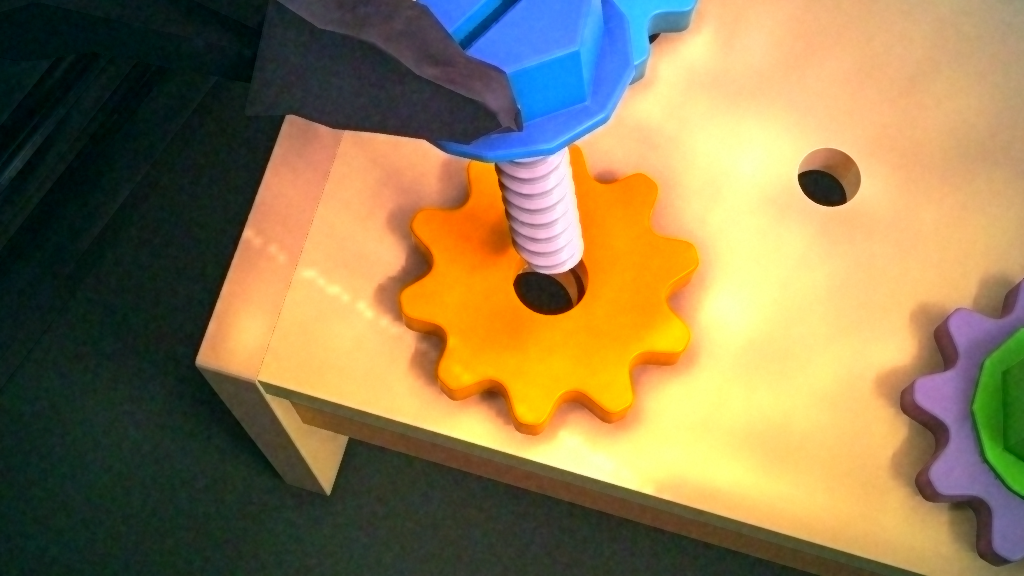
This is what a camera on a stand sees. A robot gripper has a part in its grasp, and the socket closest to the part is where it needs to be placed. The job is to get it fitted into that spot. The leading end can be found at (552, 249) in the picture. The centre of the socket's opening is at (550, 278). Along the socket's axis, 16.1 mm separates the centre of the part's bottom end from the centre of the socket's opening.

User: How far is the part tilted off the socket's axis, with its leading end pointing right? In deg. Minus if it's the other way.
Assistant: +10

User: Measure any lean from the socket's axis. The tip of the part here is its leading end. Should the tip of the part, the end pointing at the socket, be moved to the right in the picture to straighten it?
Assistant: No

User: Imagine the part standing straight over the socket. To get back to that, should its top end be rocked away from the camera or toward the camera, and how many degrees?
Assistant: Toward the camera, 15 degrees.

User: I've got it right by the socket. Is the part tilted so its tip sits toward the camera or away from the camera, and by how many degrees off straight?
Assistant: Tip toward the camera, 15°

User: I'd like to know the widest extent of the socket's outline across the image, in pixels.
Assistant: 76 px

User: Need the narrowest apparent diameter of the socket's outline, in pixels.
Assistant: 71 px

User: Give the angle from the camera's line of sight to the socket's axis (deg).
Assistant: 17°

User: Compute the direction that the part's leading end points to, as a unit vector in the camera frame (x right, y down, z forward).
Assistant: [0.13, 0.53, 0.84]

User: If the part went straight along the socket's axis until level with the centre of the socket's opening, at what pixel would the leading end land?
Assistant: (548, 278)

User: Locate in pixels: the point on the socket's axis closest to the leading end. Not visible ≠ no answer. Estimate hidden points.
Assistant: (553, 250)
